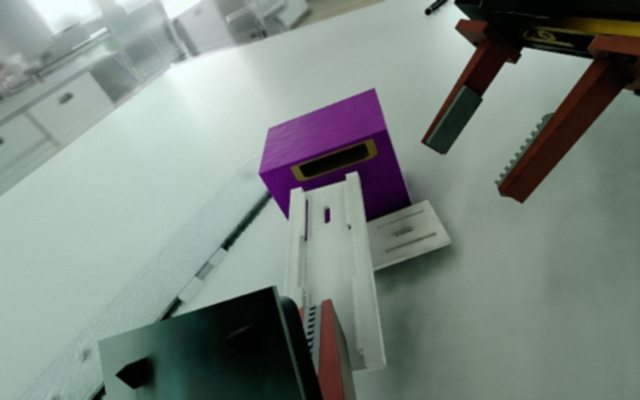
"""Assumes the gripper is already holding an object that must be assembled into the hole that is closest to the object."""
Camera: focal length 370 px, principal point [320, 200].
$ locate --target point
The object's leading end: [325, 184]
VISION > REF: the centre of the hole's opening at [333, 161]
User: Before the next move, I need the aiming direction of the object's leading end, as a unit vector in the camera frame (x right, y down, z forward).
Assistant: [-0.01, -0.68, 0.73]

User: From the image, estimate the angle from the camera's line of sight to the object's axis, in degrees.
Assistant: 41

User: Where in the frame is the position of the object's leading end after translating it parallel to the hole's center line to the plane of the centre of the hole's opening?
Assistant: [324, 163]

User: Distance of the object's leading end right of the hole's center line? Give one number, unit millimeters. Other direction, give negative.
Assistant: -5.9

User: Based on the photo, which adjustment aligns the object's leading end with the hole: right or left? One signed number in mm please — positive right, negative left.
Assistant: 5.9

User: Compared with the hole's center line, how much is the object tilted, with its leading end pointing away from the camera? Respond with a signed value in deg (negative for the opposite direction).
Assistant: -4

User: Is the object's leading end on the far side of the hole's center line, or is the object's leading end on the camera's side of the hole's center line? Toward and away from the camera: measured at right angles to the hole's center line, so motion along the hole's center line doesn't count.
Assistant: Far side

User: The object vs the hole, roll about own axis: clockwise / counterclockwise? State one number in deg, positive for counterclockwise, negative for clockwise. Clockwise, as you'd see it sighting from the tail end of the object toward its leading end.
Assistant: -3

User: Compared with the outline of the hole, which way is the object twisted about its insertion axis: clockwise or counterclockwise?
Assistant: It's twisted clockwise.

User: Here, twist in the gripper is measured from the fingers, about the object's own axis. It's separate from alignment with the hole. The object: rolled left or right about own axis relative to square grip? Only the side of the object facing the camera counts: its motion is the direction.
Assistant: Left
